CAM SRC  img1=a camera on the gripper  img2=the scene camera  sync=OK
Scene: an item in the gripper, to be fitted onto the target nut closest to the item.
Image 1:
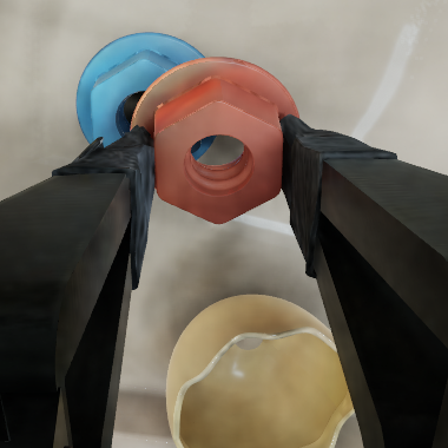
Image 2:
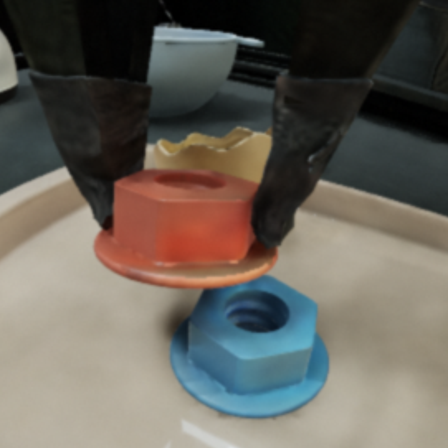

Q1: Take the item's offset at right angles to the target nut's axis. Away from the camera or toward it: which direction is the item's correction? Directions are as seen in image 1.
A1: Away from the camera.
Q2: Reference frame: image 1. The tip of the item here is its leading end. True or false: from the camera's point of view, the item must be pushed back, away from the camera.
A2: True
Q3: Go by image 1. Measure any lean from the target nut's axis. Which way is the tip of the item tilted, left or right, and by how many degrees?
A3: Left, 4 degrees
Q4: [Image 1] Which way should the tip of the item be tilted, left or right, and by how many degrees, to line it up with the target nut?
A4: Right, 4 degrees
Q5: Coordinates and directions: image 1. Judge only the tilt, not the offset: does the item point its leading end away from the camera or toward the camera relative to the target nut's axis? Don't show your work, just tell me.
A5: Toward
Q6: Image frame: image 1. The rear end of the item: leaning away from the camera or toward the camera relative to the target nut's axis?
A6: Away
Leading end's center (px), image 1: (215, 134)
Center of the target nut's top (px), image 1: (145, 120)
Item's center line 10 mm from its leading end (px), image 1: (217, 157)
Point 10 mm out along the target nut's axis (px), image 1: (141, 133)
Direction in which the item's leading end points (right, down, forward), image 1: [0.00, -0.43, 0.90]
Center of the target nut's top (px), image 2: (257, 309)
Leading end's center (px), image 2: (185, 249)
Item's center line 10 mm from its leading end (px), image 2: (189, 197)
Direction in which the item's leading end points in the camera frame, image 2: [-0.13, 0.90, 0.41]
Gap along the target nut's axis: 10 mm
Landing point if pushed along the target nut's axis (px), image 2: (184, 293)
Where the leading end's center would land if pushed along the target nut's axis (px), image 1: (214, 119)
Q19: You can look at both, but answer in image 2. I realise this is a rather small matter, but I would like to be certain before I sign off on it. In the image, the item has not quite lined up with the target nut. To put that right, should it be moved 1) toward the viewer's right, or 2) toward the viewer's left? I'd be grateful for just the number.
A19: 1
